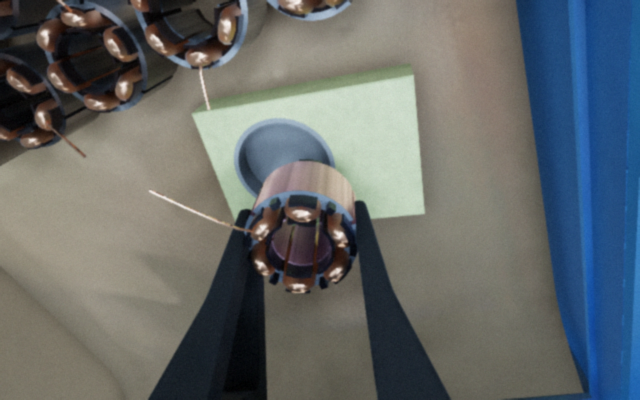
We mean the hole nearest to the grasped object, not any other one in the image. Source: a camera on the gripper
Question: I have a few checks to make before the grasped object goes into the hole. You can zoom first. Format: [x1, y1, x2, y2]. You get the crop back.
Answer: [170, 50, 410, 290]
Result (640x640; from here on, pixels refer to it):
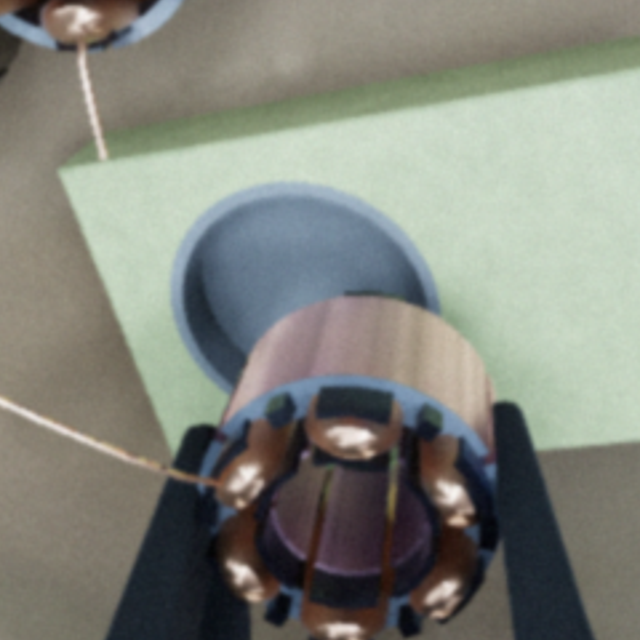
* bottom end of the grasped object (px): [368, 400]
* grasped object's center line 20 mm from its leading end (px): [356, 475]
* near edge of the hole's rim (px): [341, 204]
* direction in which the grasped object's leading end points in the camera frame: [0.05, -0.48, 0.88]
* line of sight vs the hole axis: 31°
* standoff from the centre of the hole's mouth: 15 mm
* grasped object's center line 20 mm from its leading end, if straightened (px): [343, 485]
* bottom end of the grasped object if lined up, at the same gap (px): [282, 361]
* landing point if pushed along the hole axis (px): [383, 350]
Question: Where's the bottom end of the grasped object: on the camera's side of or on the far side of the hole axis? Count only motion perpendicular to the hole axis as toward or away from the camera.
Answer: far side
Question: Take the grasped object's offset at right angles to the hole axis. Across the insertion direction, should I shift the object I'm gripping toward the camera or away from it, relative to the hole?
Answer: I should shift it toward the camera.
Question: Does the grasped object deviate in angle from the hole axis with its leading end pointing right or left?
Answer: left
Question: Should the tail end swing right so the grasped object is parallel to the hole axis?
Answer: no
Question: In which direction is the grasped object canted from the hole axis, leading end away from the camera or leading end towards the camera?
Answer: away
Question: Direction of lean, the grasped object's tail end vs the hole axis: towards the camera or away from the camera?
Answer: towards
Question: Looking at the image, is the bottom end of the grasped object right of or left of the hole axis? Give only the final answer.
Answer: right
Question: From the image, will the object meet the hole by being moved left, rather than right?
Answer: Yes
